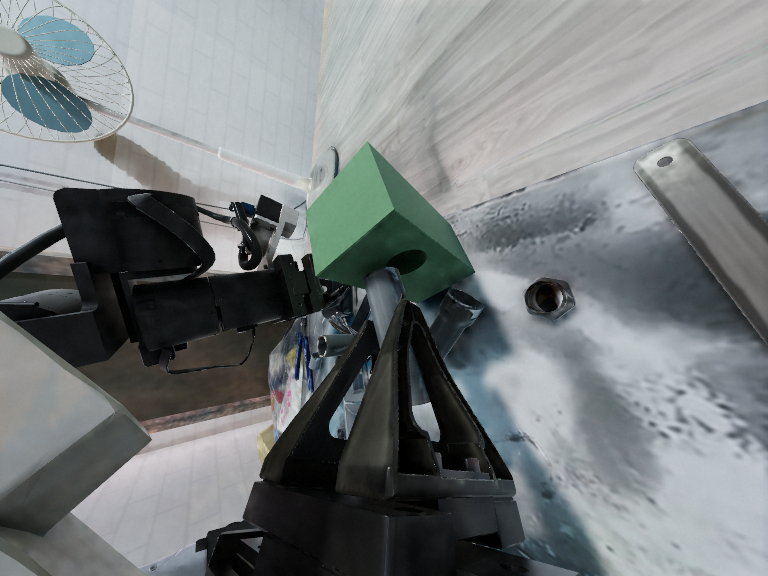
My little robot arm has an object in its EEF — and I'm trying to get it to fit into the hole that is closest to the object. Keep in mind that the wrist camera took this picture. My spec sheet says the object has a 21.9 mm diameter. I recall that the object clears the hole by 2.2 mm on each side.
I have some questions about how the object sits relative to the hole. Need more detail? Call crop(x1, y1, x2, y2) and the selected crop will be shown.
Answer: crop(260, 180, 470, 390)
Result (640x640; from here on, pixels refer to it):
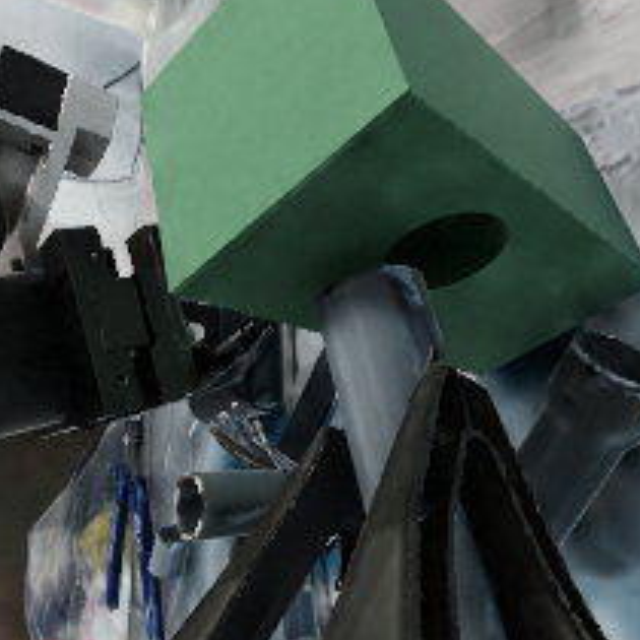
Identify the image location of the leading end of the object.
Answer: [367, 288]
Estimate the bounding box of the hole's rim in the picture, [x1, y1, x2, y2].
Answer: [381, 212, 508, 290]
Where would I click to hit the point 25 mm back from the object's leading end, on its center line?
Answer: [401, 409]
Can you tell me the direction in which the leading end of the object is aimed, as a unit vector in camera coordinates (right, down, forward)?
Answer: [-0.25, -0.91, 0.33]
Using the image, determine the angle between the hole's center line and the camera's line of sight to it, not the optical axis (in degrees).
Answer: 60
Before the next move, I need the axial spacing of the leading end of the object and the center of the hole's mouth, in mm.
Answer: 3
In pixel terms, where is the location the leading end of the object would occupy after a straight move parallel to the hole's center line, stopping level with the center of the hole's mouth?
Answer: [364, 276]
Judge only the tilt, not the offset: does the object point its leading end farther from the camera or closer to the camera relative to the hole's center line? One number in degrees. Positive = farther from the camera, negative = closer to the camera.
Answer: -7
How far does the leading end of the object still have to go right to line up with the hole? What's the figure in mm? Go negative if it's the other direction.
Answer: 17
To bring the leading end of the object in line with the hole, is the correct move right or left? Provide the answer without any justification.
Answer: Right
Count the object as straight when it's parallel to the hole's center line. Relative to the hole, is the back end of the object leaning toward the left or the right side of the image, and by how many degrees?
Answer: Toward the left side, 2 degrees
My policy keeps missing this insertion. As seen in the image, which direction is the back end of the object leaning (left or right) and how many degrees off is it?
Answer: Left, 2 degrees
